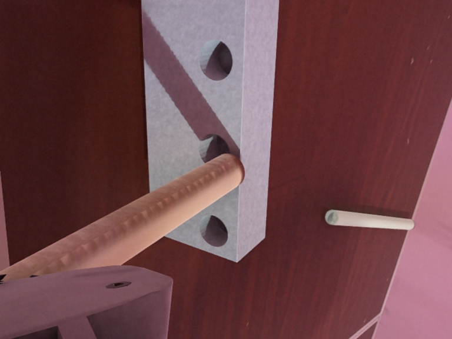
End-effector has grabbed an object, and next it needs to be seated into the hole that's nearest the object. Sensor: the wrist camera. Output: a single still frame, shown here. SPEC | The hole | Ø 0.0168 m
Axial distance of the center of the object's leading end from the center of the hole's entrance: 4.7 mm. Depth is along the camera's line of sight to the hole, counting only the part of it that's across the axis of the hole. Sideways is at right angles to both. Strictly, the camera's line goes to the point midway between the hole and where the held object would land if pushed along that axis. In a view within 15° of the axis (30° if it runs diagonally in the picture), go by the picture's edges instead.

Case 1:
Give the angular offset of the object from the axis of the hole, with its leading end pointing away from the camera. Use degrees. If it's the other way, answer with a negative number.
2

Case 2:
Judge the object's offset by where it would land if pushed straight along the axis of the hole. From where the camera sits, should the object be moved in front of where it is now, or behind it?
behind

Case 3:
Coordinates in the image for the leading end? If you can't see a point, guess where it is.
[229, 170]

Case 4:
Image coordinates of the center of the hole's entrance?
[214, 151]

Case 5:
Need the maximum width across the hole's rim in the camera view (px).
37 px

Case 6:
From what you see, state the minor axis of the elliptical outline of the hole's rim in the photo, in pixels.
29 px

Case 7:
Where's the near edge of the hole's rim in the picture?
[227, 144]

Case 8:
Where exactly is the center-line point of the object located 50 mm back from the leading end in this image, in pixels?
[158, 213]

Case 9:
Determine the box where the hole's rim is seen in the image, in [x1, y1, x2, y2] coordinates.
[199, 133, 230, 169]

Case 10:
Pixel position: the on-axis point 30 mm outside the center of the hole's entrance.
[172, 171]

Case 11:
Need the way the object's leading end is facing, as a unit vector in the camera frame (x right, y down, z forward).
[0.50, -0.30, 0.81]

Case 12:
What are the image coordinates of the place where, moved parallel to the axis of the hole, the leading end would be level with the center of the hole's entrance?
[235, 167]

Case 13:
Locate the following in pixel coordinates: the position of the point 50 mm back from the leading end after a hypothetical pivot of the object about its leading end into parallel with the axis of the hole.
[154, 213]
